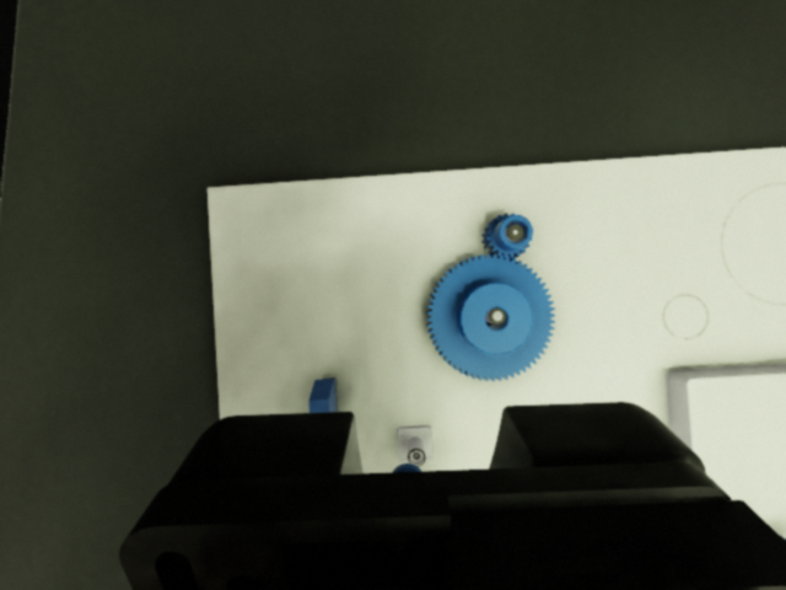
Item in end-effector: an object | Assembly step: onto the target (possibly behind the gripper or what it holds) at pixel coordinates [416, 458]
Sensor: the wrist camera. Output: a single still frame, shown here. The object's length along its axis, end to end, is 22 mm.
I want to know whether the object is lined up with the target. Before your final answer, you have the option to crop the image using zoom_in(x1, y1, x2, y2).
zoom_in(310, 400, 440, 530)
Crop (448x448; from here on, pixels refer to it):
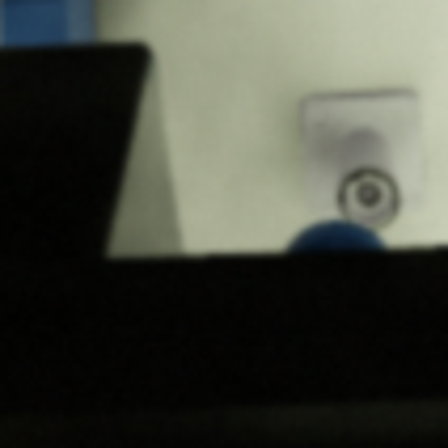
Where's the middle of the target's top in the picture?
(369, 201)
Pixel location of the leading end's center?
(336, 274)
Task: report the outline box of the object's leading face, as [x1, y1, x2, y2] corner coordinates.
[277, 217, 396, 331]
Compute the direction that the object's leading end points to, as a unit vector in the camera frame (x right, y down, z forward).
[-0.01, -0.05, 1.00]
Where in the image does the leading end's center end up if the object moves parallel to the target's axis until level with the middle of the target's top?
(334, 221)
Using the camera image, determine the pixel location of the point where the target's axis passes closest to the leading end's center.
(375, 252)
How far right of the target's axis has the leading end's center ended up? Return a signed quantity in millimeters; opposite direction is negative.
-5
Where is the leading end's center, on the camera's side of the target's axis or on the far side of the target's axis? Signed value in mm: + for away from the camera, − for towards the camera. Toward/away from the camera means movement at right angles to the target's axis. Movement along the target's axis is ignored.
+2
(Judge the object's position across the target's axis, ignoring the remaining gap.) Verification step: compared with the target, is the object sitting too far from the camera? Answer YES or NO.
YES
